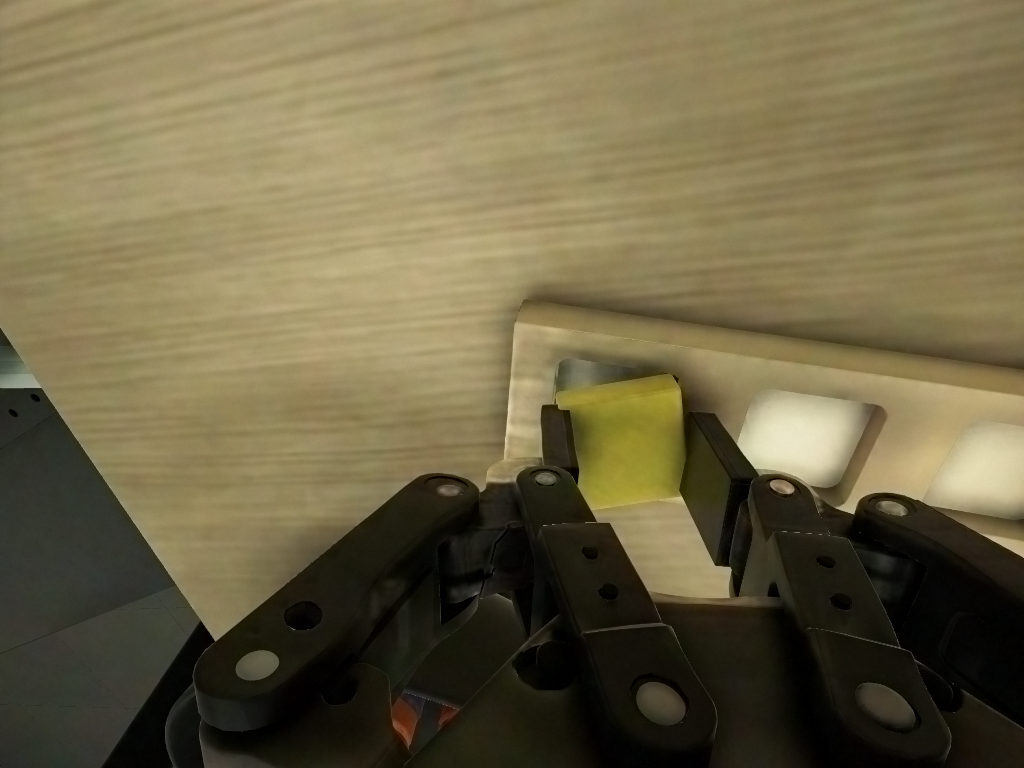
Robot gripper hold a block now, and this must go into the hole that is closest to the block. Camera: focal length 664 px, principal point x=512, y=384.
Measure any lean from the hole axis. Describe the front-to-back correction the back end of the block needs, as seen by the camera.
Leaning away from the camera
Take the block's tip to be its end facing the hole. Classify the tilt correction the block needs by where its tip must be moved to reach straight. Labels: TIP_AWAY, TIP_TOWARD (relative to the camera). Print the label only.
TIP_TOWARD
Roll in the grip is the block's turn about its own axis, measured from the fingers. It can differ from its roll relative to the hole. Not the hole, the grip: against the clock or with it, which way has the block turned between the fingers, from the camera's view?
against
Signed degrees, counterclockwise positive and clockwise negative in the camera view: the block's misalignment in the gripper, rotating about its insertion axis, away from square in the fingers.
13°
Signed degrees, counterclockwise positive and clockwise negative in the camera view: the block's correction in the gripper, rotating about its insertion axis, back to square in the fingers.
-13°
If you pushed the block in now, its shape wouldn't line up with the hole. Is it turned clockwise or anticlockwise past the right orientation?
It's turned anticlockwise past it.
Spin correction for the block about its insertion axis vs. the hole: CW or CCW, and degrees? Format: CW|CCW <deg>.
CW 15
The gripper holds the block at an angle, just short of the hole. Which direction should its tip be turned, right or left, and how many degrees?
Right, 10 degrees
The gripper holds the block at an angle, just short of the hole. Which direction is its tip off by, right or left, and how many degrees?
Left, 10 degrees
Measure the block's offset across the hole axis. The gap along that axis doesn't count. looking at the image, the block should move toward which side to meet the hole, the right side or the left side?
the left side
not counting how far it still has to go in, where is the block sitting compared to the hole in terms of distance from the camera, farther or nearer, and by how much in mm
nearer, 1.6 mm
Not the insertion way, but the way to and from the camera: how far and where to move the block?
1.6 mm farther from the camera
